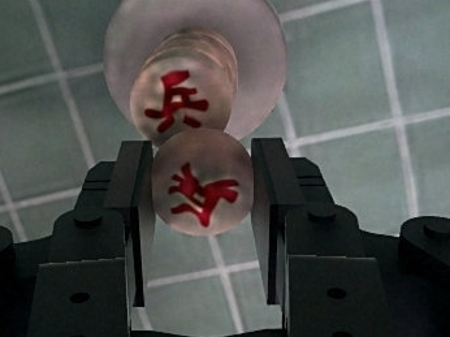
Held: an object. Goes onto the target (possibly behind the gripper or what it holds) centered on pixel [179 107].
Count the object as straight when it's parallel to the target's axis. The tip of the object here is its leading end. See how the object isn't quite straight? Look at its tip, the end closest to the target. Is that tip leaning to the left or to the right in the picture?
Left

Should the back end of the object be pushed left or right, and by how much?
Left, 7°

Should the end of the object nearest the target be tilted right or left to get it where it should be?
right

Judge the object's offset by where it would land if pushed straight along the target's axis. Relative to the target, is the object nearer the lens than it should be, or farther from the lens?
Farther

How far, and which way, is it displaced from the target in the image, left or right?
9.7 mm right

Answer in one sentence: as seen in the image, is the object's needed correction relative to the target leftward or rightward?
Its needed correction is leftward.

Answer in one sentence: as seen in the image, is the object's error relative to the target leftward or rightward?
Its error is rightward.

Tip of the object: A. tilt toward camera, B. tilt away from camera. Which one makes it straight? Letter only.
B

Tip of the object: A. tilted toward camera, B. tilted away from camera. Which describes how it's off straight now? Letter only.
A
